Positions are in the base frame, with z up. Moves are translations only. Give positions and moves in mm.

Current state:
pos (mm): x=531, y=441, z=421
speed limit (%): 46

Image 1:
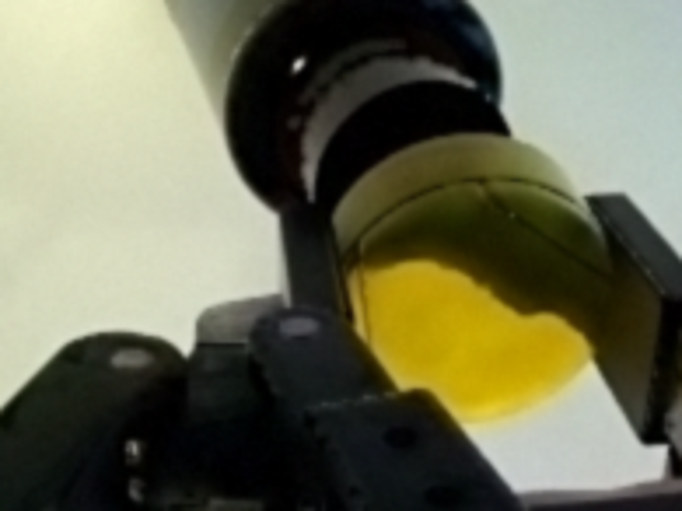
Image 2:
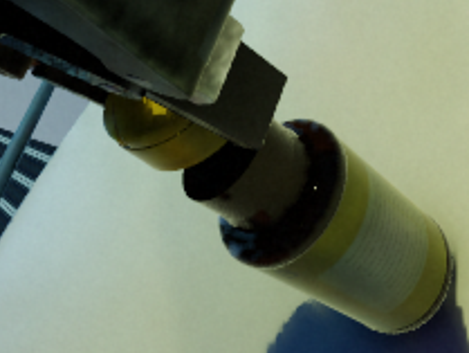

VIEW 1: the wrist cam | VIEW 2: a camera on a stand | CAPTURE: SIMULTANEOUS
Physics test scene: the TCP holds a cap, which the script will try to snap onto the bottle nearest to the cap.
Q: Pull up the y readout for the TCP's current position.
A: 441
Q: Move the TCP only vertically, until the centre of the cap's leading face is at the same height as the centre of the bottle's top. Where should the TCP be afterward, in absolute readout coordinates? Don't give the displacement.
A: x=531, y=441, z=409
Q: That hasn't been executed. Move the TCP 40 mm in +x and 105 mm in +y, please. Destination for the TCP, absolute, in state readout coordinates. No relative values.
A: x=571, y=546, z=421
